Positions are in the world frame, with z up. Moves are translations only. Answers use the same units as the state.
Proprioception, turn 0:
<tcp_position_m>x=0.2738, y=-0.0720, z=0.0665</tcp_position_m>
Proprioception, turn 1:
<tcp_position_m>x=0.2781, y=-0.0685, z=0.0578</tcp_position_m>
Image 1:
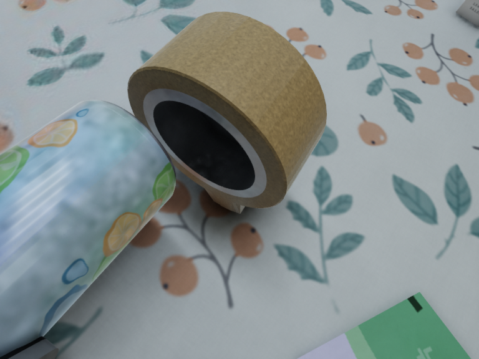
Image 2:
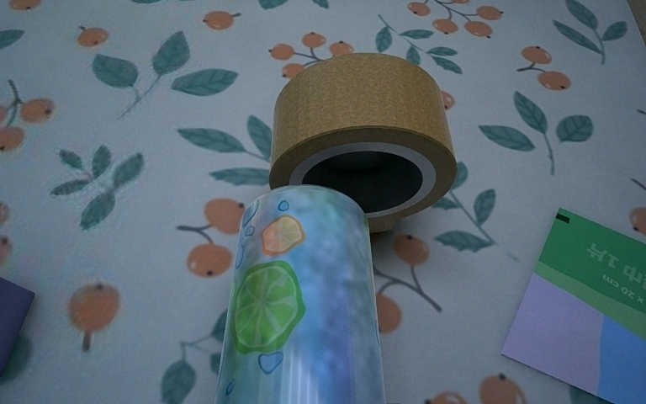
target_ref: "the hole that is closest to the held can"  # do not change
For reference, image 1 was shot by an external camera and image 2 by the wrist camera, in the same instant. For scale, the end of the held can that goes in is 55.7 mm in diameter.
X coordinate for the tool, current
0.2781

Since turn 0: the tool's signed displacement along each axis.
x=0.0043, y=0.0035, z=-0.0087
